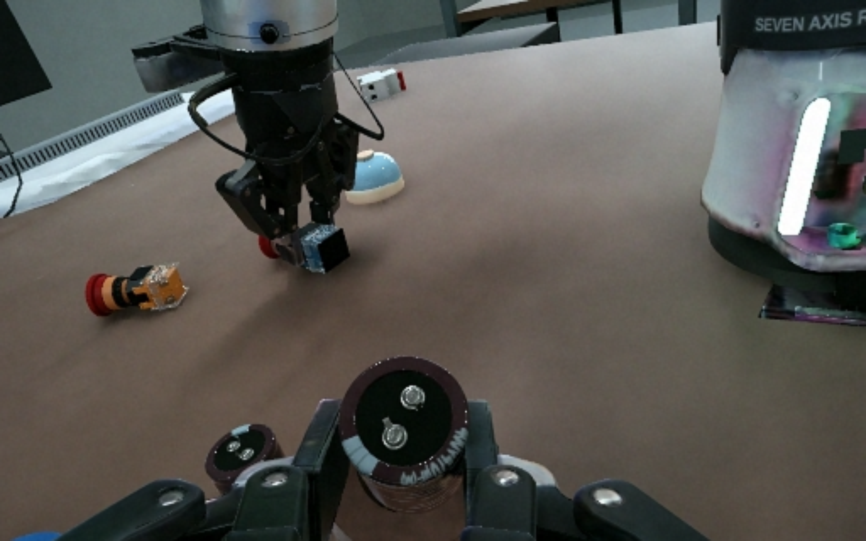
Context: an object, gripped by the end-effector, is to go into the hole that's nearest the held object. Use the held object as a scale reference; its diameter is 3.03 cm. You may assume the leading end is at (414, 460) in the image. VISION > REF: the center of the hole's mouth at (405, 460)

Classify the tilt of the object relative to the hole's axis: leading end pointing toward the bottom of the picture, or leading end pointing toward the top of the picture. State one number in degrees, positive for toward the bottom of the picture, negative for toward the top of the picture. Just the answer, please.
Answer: -1

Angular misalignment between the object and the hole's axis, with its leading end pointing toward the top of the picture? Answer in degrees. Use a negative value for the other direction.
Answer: 1

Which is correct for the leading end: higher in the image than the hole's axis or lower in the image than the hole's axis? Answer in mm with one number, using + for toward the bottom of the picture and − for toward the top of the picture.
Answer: 4.2

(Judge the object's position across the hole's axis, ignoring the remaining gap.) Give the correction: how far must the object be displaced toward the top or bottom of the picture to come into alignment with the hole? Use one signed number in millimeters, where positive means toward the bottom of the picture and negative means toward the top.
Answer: -4.2 mm

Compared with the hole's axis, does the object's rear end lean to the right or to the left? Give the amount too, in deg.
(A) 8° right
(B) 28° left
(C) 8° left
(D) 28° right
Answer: C

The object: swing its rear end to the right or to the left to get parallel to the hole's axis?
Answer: Right
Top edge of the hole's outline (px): (406, 412)
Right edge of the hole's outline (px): (454, 462)
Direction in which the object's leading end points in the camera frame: [0.03, 0.50, 0.86]

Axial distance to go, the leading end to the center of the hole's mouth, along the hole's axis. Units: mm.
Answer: Hard to tell when looking along the axis: roughly 11 to 32 mm. A look from the side would help.
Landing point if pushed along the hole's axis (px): (409, 474)
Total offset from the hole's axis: 4.4 mm
